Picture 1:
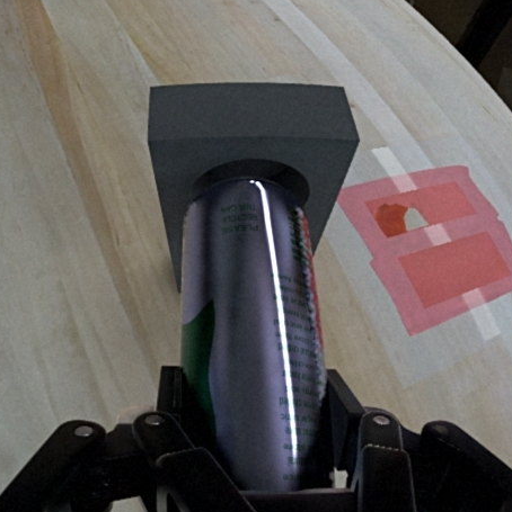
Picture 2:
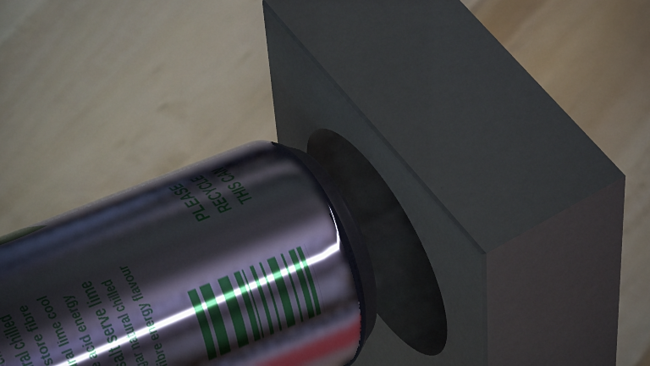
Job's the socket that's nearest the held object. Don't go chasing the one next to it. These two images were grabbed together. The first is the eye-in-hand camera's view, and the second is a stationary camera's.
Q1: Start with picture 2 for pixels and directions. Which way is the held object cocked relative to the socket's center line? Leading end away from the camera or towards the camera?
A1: away
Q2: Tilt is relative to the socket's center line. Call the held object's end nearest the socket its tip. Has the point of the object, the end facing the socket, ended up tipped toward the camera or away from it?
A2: Away from it
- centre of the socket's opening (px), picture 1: (250, 196)
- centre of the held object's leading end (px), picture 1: (244, 211)
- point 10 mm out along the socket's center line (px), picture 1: (251, 214)
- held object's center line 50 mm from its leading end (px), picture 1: (249, 308)
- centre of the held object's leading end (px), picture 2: (324, 244)
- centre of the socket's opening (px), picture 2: (375, 242)
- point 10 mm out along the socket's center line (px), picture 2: (336, 264)
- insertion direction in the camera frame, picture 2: [0.84, -0.45, 0.30]
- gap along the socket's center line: 0.0105 m
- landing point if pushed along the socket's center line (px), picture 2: (365, 222)
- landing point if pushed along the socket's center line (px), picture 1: (242, 192)
